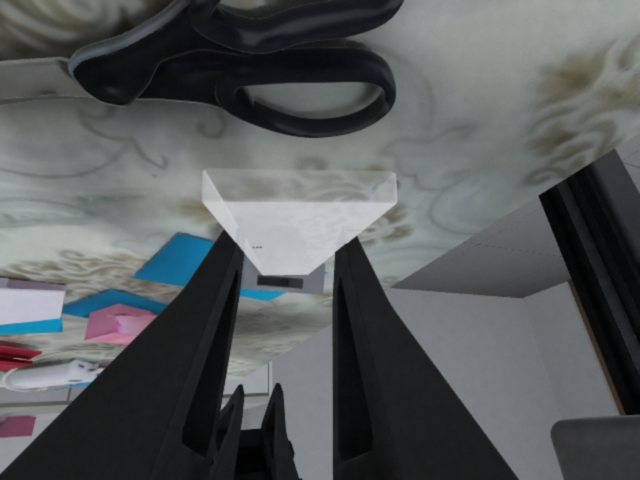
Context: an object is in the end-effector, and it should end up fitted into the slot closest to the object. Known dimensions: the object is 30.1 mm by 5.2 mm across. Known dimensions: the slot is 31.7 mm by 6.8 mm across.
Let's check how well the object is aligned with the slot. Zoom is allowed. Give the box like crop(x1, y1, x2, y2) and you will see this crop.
crop(240, 180, 420, 360)
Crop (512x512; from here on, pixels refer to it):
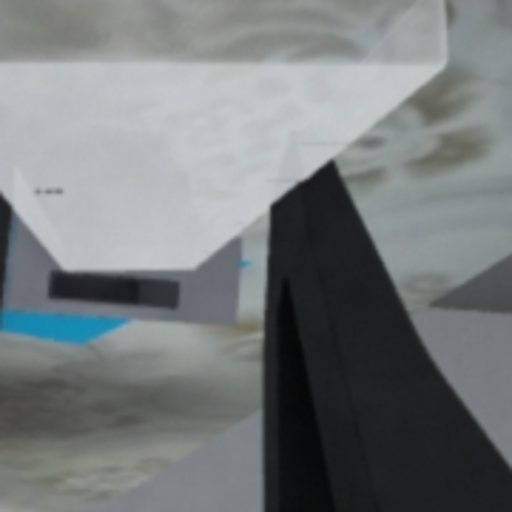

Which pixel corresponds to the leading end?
[129, 259]

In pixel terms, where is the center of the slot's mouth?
[115, 290]

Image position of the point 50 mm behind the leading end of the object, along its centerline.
[133, 240]

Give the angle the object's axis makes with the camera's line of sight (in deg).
4°

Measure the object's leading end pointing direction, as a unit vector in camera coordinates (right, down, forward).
[-0.10, 0.15, 0.98]

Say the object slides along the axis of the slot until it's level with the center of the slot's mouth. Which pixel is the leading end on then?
[123, 259]

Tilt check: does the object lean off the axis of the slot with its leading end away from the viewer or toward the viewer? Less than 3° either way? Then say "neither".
away

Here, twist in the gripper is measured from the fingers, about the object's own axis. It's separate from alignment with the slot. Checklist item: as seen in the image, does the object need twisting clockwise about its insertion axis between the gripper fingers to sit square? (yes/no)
Yes

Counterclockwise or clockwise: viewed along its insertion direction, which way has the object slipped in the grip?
It has slipped counterclockwise in the grip.

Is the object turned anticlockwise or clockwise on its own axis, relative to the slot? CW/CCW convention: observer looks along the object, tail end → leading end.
anticlockwise

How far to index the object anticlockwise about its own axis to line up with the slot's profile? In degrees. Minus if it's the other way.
-5

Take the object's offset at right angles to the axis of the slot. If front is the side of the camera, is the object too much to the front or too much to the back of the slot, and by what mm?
Too much to the back, 1.5 mm.

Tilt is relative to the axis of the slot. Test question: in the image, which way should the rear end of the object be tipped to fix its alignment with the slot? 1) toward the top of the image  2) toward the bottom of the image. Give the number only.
2

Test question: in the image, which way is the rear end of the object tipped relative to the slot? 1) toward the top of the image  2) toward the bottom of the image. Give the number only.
1
